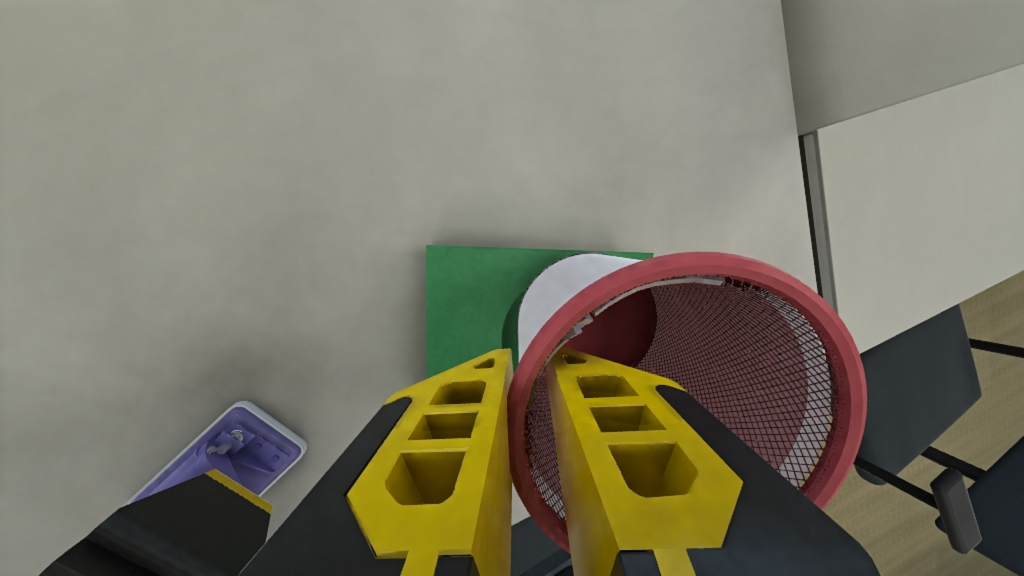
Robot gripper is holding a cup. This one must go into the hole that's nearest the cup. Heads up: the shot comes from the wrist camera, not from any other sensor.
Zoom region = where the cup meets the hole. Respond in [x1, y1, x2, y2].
[430, 130, 750, 450]
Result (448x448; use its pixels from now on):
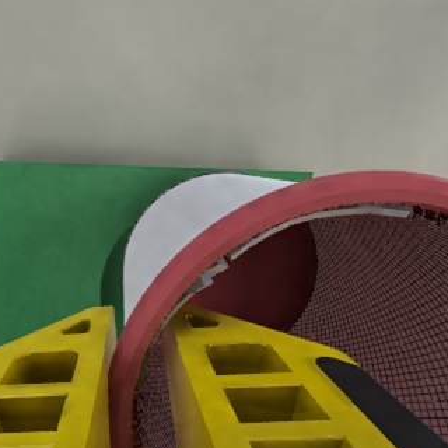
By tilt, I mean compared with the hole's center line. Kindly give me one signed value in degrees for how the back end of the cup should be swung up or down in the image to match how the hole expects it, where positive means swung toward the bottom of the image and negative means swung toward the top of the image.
-2.6°
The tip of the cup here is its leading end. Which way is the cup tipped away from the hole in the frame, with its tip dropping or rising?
rising
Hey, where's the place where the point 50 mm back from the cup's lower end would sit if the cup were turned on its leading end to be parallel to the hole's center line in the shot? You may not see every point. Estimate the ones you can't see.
(295, 310)
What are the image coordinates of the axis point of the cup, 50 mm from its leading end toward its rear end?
(263, 319)
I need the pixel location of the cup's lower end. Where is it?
(219, 269)
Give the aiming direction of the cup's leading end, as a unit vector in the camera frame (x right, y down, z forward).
[-0.01, -0.18, 0.98]
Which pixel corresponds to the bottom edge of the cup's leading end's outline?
(215, 359)
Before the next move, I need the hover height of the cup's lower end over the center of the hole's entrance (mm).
30.5 mm
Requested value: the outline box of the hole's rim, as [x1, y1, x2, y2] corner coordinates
[100, 201, 265, 372]
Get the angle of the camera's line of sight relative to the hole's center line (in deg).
27.4°
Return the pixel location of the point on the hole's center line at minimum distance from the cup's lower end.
(214, 310)
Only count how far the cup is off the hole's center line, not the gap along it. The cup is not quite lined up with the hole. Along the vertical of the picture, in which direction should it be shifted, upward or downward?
Downward
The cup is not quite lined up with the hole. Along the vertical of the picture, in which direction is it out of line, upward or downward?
Upward
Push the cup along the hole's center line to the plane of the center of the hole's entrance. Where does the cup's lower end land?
(190, 253)
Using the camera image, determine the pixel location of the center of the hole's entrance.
(186, 289)
